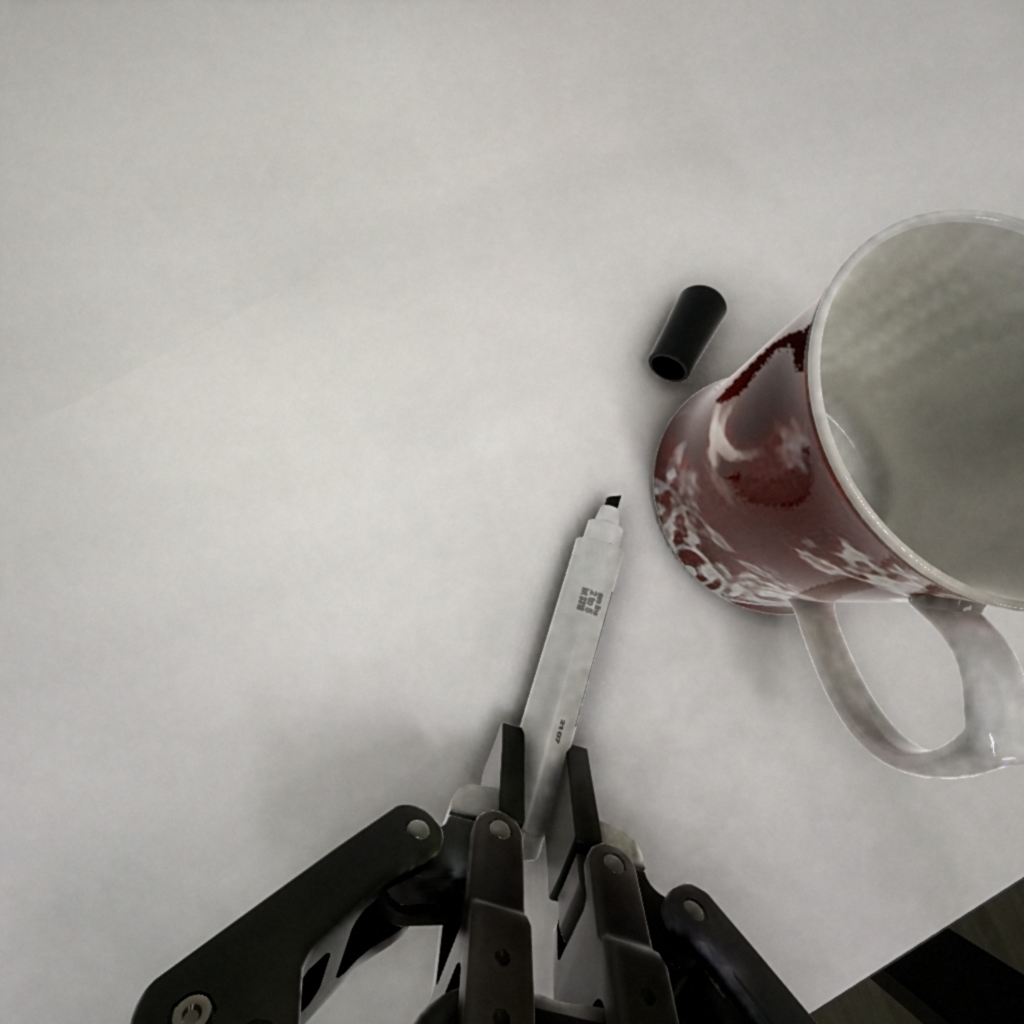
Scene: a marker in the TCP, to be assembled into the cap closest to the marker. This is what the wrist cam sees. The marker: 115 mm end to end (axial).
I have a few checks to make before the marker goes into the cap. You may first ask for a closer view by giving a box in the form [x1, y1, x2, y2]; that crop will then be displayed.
[460, 300, 790, 630]
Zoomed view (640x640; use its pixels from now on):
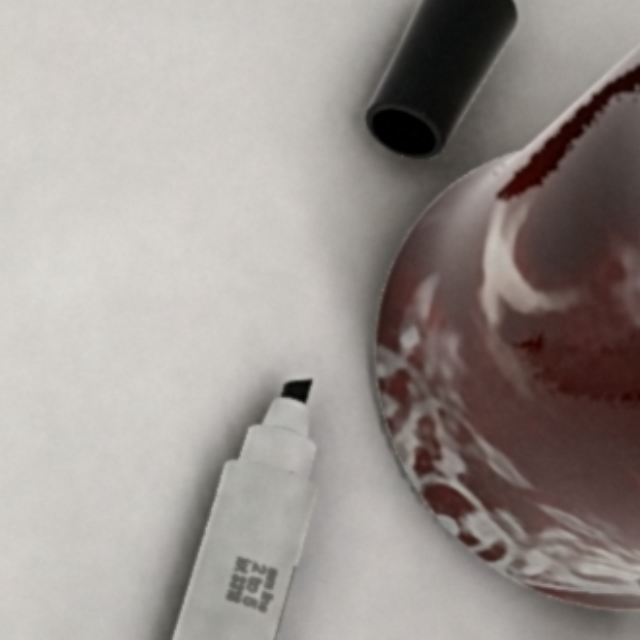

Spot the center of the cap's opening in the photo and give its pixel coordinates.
[403, 131]

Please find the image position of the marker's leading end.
[302, 377]

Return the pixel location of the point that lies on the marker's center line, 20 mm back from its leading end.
[273, 480]

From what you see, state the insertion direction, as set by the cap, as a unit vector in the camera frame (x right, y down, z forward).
[0.50, -0.84, 0.21]

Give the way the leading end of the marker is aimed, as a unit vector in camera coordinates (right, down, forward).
[0.31, -0.92, 0.25]

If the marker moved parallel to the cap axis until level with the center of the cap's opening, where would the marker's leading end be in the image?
[433, 138]

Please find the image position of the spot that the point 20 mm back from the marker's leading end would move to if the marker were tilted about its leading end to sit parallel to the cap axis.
[250, 471]

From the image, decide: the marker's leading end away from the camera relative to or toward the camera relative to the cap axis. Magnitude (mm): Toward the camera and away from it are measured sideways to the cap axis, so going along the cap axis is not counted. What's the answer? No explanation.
toward, 2.4 mm

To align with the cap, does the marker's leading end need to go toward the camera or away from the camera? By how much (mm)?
away, 2.4 mm

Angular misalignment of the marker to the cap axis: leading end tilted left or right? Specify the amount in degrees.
left, 12 degrees

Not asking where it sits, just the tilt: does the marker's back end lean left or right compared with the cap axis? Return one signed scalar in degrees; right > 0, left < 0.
12

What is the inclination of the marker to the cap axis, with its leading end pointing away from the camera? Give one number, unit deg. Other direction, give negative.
1

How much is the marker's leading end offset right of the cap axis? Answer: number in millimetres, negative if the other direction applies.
5.7

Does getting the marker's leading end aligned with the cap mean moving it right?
no

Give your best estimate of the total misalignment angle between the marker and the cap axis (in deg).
12 degrees
